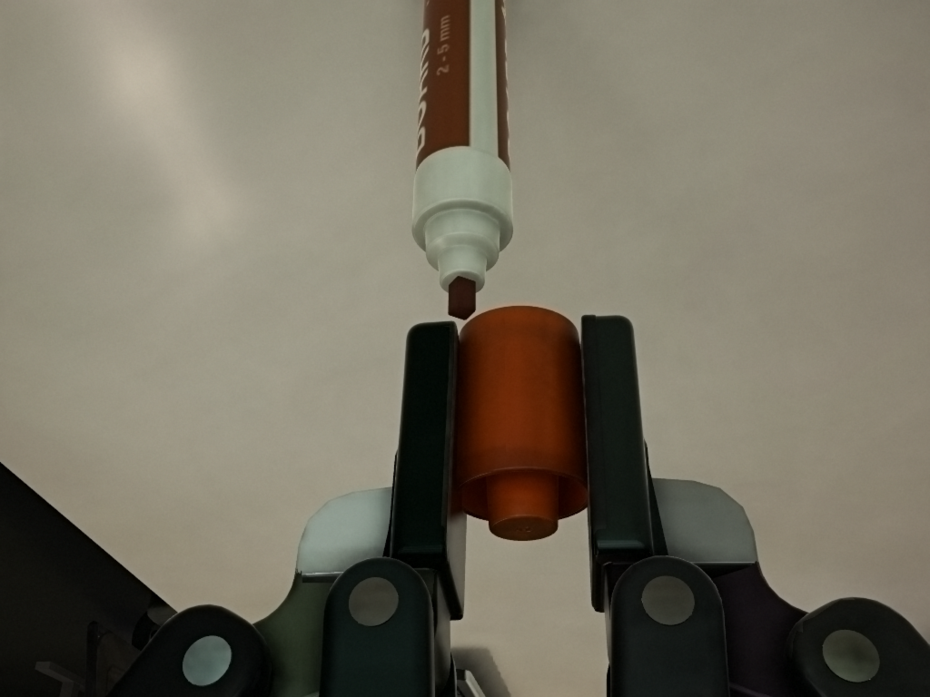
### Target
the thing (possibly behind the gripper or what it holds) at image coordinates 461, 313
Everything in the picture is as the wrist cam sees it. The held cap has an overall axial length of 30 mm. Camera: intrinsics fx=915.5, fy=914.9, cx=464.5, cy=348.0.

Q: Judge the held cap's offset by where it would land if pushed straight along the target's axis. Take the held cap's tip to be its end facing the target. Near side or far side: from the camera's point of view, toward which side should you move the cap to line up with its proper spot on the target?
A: Far side
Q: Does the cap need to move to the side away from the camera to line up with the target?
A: Yes
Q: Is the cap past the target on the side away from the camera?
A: No
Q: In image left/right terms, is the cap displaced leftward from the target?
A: No
